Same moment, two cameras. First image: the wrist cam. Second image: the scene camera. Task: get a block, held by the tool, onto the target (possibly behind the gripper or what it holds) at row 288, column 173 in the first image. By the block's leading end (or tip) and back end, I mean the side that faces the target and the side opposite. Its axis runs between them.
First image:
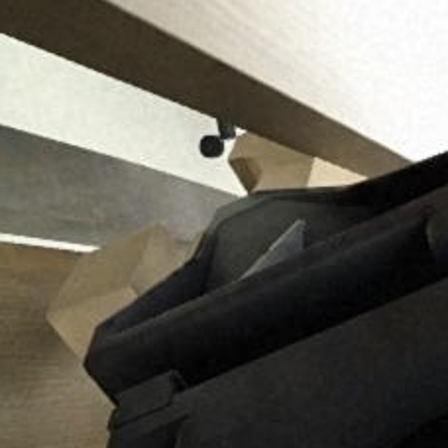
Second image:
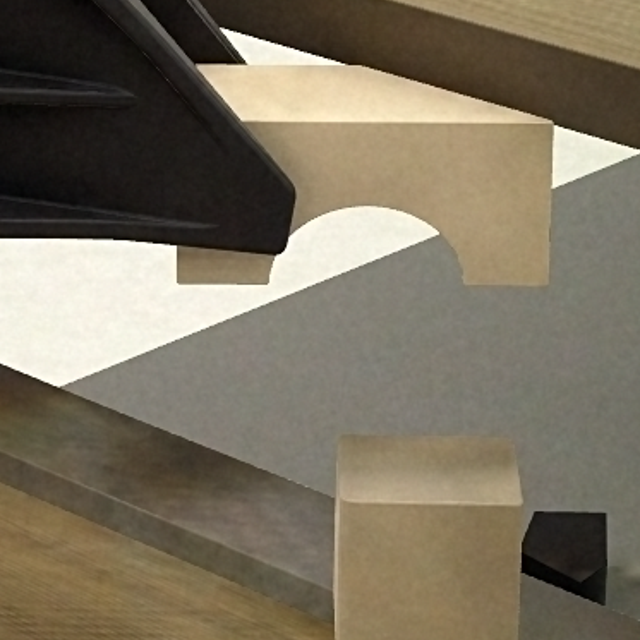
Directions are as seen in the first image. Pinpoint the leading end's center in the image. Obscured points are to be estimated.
[240, 240]

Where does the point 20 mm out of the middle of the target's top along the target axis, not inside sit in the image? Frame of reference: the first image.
[232, 267]

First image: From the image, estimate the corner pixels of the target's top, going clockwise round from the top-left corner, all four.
[160, 219], [211, 290], [186, 361], [128, 286]

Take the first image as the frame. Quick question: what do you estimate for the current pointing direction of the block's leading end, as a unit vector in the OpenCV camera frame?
[-0.88, 0.32, 0.34]

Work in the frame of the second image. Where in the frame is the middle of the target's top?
[428, 467]

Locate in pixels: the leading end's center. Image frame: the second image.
[360, 254]

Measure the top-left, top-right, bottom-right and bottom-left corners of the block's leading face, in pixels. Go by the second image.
[179, 223], [537, 225], [548, 287], [176, 284]

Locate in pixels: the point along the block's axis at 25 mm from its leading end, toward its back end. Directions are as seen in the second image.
[362, 114]

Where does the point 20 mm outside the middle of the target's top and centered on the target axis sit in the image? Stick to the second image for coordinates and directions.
[431, 358]

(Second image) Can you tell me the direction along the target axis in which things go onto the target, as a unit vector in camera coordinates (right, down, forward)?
[-0.01, 0.93, 0.36]

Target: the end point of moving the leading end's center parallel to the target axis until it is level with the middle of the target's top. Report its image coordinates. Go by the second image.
[355, 434]

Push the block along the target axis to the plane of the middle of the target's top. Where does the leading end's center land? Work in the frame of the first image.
[134, 280]

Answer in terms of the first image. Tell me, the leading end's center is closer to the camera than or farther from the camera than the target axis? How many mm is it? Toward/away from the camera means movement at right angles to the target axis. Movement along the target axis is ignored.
closer, 17.0 mm

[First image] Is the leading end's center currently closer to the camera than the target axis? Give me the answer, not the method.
yes

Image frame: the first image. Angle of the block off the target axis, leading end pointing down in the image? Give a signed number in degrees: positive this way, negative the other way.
-0.5

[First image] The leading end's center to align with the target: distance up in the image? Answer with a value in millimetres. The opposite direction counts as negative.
-5.9

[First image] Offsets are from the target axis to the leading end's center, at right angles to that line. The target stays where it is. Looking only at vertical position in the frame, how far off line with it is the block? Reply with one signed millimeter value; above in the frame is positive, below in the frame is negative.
+5.9 mm

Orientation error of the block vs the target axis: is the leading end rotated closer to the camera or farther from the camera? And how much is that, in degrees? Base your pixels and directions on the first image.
farther, 0.3°

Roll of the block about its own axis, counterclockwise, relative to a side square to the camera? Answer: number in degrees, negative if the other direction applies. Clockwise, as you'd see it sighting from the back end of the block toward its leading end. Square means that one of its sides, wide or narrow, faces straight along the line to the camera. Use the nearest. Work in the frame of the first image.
28.8

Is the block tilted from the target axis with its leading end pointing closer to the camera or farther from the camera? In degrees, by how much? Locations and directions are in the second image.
farther, 0.3°
